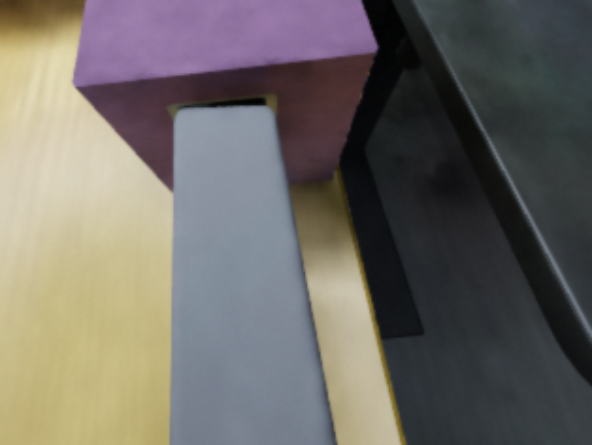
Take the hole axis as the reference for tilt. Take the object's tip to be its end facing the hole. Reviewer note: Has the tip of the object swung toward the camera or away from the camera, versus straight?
The tip has swung 10° away from the camera.
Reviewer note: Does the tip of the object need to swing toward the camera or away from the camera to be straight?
The tip needs to swing 10° toward the camera.
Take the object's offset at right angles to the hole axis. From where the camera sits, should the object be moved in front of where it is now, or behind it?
behind
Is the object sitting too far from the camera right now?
No
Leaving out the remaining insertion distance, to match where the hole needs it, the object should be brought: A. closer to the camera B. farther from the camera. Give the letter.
B
